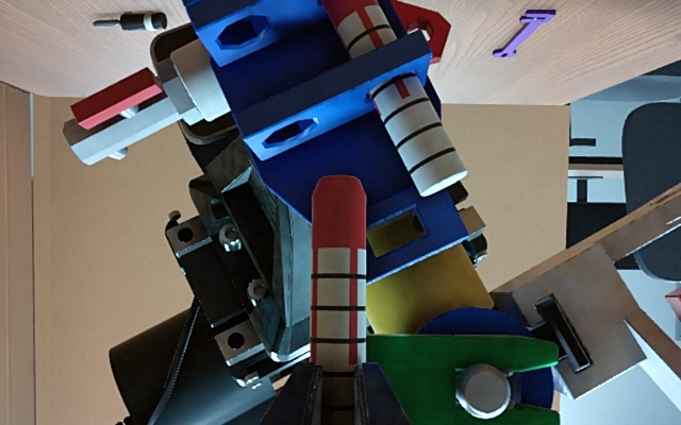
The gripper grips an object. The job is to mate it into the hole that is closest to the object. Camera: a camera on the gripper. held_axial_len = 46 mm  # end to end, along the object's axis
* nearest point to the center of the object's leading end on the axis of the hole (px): (319, 195)
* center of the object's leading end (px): (339, 178)
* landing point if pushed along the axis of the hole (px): (307, 113)

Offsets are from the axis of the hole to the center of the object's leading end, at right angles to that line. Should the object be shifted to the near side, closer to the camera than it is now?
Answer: No

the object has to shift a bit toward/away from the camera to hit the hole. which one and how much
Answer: away, 6.2 mm
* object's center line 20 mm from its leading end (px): (338, 299)
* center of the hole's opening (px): (290, 133)
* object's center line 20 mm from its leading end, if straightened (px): (391, 287)
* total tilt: 26 degrees
